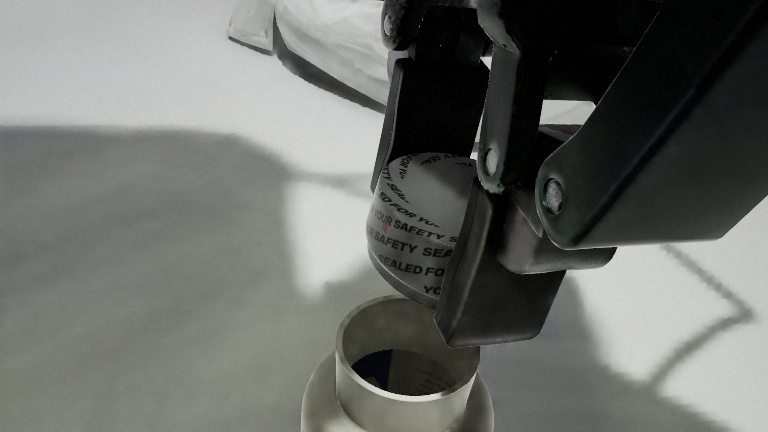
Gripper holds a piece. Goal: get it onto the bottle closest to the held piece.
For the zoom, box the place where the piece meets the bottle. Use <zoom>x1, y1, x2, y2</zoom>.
<zoom>280, 82, 630, 432</zoom>
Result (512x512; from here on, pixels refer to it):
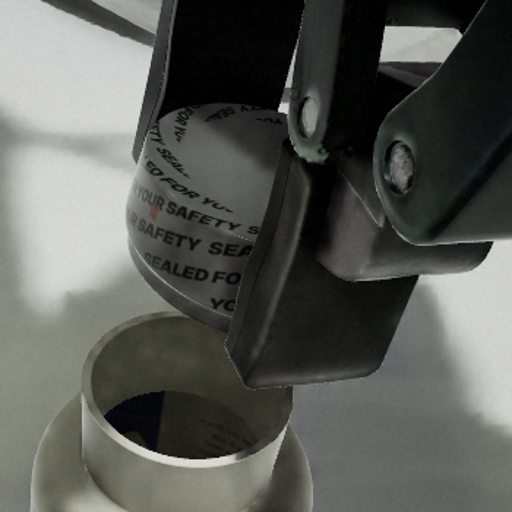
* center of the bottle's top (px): (188, 381)
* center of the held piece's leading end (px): (242, 262)
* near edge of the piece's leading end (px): (232, 336)
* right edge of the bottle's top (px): (294, 401)
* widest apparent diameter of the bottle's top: 212 px
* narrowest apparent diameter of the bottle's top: 153 px
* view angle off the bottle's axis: 45 degrees
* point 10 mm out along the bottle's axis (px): (195, 334)
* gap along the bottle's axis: 14.0 mm
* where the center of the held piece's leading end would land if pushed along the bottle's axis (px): (230, 328)

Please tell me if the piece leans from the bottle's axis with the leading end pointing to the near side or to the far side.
near side

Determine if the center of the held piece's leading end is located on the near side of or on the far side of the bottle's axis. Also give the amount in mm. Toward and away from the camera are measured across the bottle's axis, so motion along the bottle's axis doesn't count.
13.8 mm to the far side

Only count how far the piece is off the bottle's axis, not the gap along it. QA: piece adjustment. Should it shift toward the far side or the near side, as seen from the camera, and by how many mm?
Near side, 13.8 mm

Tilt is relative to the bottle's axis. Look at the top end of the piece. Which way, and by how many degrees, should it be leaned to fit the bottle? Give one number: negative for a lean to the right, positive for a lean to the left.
+8°

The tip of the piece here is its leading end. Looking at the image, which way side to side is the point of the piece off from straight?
Left
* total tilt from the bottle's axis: 9 degrees
